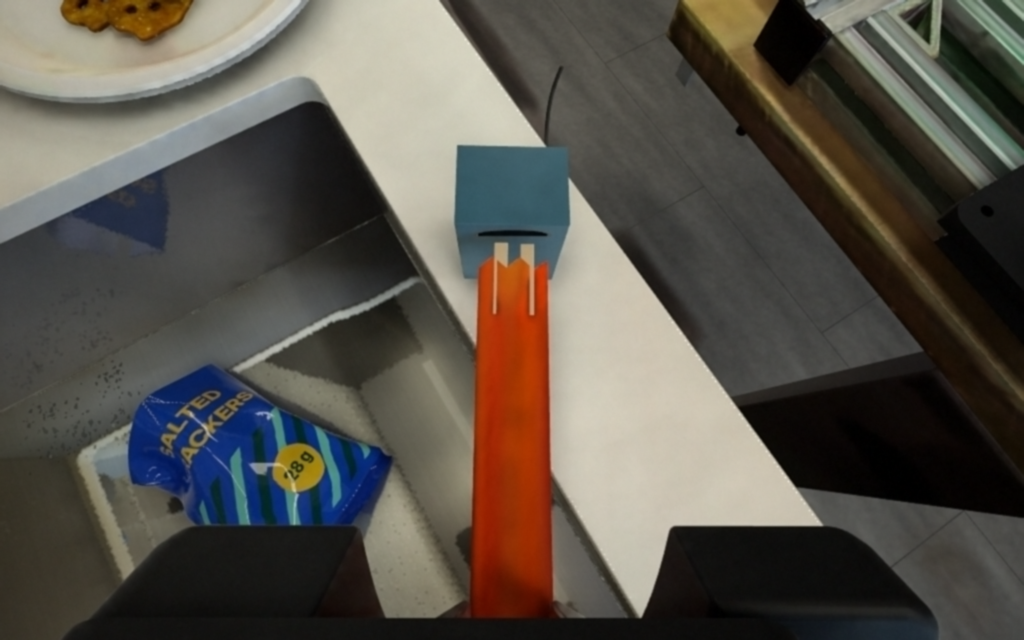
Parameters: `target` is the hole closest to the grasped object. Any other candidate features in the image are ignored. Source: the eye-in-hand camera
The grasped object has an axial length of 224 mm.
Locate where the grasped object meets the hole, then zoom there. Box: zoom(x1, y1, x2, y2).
zoom(310, 150, 680, 520)
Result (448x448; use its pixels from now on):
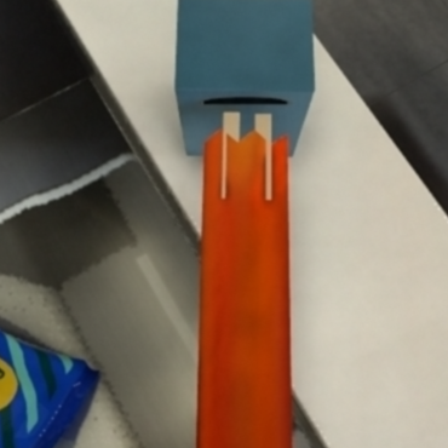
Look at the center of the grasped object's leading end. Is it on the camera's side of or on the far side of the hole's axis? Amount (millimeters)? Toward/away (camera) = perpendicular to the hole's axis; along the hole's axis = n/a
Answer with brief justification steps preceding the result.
Leading end at (247, 114), hole at (245, 100)
Gap along the axis ≈ 5.5 mm
Pushed straight in, it lands at (247, 98)
Its miss has a component of 2.2 px towards the camera
Scale that way ≈ 1.44 px/mm
Offset = 2.2 / 1.44 = 1.5 mm
=> Camera's side, 1.5 mm
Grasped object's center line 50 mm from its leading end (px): (246, 274)
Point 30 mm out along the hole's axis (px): (245, 191)
